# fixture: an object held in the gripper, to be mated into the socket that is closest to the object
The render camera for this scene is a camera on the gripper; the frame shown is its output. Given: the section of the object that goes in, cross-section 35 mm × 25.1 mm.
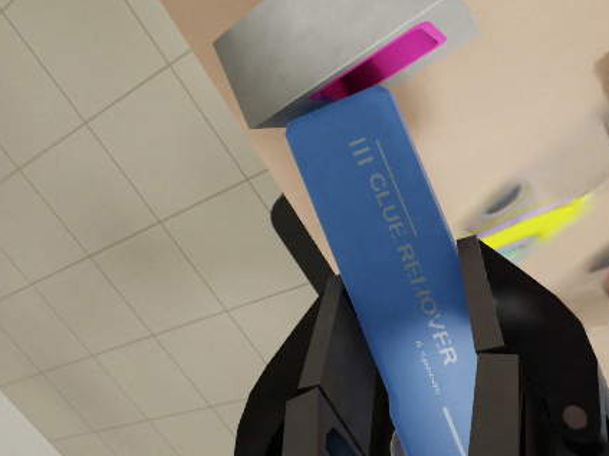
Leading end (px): (338, 103)
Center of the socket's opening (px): (380, 68)
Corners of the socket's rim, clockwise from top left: (314, 94), (418, 26), (440, 43), (352, 98)
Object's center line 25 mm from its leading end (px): (367, 174)
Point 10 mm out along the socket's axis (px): (394, 94)
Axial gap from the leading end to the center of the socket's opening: 3.6 mm
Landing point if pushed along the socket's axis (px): (333, 94)

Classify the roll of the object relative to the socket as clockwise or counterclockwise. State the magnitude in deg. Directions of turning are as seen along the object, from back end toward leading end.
13 deg clockwise

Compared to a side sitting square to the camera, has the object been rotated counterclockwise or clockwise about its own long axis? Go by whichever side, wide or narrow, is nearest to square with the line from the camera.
Counterclockwise

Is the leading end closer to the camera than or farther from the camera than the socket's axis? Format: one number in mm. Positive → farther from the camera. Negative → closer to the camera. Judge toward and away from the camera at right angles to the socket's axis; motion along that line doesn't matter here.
2.2

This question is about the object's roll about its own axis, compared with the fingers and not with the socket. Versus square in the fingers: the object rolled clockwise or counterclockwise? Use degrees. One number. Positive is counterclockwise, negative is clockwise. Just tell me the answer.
-6

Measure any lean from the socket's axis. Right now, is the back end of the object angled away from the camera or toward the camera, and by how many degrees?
Away from the camera, 10 degrees
